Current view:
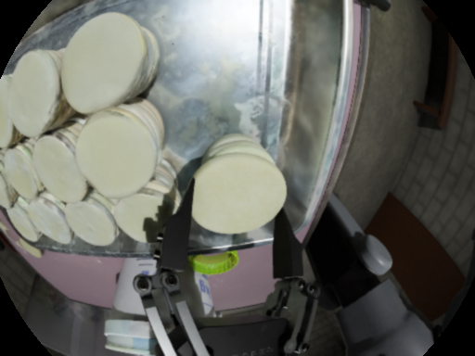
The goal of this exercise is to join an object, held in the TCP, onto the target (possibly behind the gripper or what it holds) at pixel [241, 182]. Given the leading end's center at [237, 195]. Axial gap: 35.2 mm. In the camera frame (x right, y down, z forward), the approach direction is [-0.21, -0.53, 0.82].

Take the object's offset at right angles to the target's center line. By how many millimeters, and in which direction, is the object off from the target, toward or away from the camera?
15.9 mm toward the camera
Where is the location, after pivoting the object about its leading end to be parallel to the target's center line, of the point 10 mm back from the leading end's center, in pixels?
[240, 203]
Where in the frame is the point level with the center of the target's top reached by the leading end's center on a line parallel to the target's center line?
[229, 172]
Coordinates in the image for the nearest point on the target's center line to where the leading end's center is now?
[250, 205]
